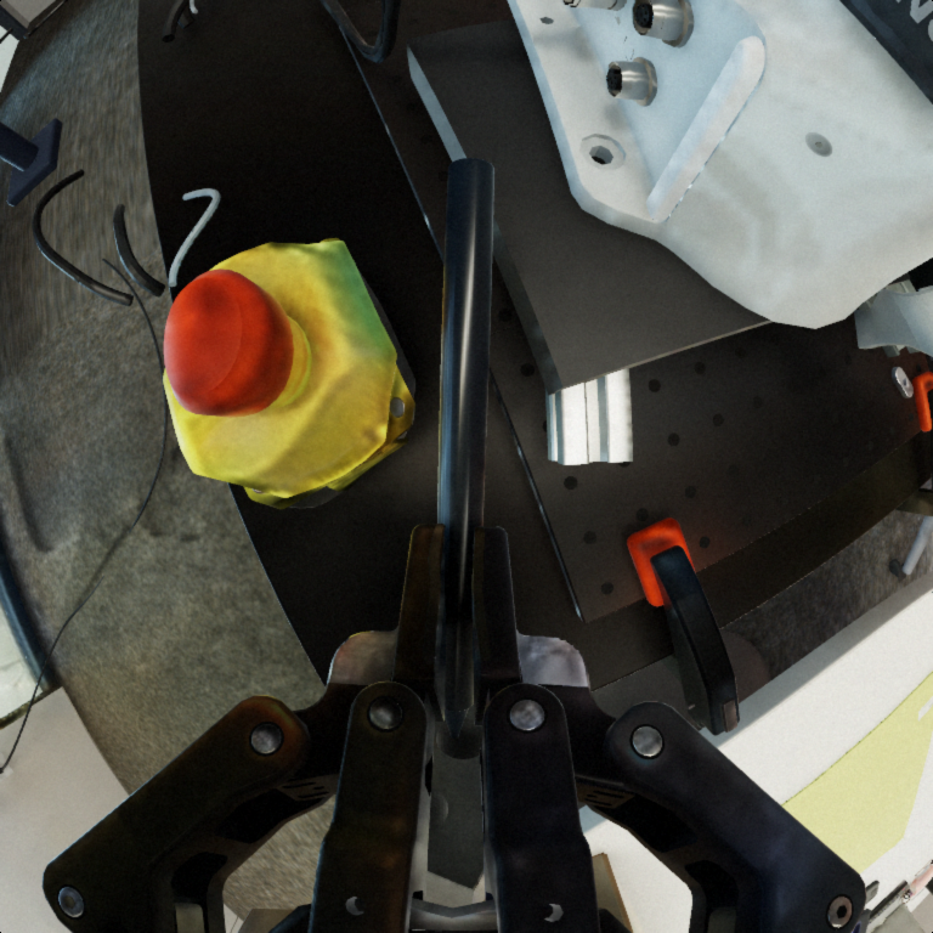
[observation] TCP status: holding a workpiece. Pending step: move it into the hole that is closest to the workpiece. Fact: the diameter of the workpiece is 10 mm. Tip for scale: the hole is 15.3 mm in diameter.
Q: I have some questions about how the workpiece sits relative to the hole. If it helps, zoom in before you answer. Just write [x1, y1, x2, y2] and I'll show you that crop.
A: [390, 650, 550, 810]
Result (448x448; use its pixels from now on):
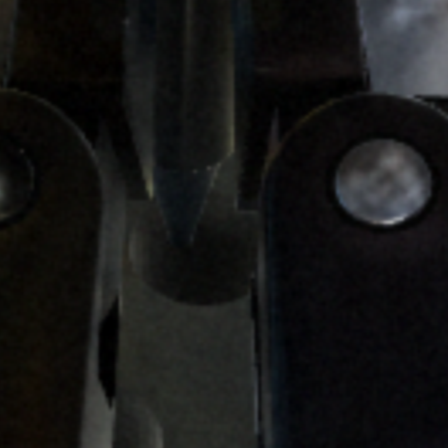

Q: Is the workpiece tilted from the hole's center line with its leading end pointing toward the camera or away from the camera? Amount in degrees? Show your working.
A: Leading end at x=180, y=242
20 mm back along its center line: x=184, y=96
If it were straight, that would be at x=181, y=120
The difference has a component of 26.5 px away from the camera
At about 7.95 px/mm, that's 26.5 / 7.95 = 3.3 mm
Its rear end leans asin(3.3 / 20) = 9° that way, so its leading end points toward the camera
Final answer: Toward, 9 degrees

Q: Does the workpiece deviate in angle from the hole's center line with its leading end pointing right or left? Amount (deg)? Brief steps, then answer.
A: Leading end at x=180, y=242
20 mm back along its center line: x=184, y=96
If it were straight, that would be at x=181, y=120
The difference has a component of 1.7 px right
At about 10.97 px/mm, that's 1.7 / 10.97 = 0.2 mm
Its rear end leans asin(0.2 / 20) = 1° that way, so its leading end points left
Final answer: Left, 1 degree

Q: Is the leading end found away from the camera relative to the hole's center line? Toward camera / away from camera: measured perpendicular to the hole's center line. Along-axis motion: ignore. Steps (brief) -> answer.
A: Leading end at x=180, y=242, hole at x=203, y=246
Gap along the axis ≈ 3.1 mm
Pushed straight in, it lands at x=180, y=259
Its miss has a component of 13.8 px toward the camera
Scale that way ≈ 7.56 px/mm
Offset = 13.8 / 7.56 = 1.8 mm
Final answer: No
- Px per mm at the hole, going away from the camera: 7.5
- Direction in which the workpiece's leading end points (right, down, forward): [-0.03, 0.98, 0.20]
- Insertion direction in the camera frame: [-0.02, 0.93, 0.36]
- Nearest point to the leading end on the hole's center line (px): x=204, y=229
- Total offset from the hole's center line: 3.0 mm
